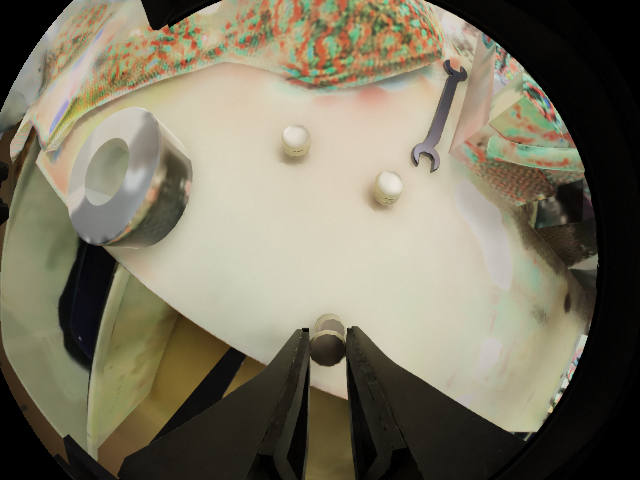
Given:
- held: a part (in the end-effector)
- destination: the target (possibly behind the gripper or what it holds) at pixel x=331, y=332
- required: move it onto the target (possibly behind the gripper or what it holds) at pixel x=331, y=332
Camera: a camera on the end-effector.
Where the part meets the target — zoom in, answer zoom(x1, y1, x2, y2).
zoom(280, 280, 380, 380)
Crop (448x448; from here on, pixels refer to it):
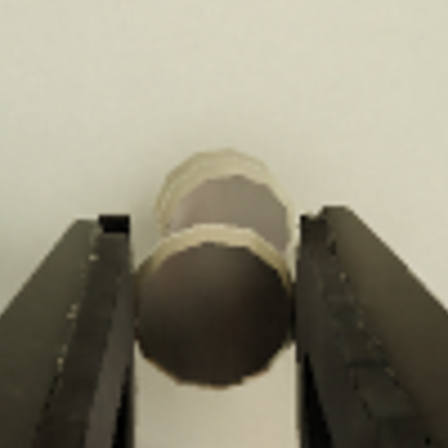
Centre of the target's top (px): (229, 233)
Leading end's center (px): (213, 302)
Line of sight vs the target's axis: 19°
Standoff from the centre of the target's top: 21 mm
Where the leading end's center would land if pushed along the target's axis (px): (195, 235)
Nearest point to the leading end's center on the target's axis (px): (254, 299)
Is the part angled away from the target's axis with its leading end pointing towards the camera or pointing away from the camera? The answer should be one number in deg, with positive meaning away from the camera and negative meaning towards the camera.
7
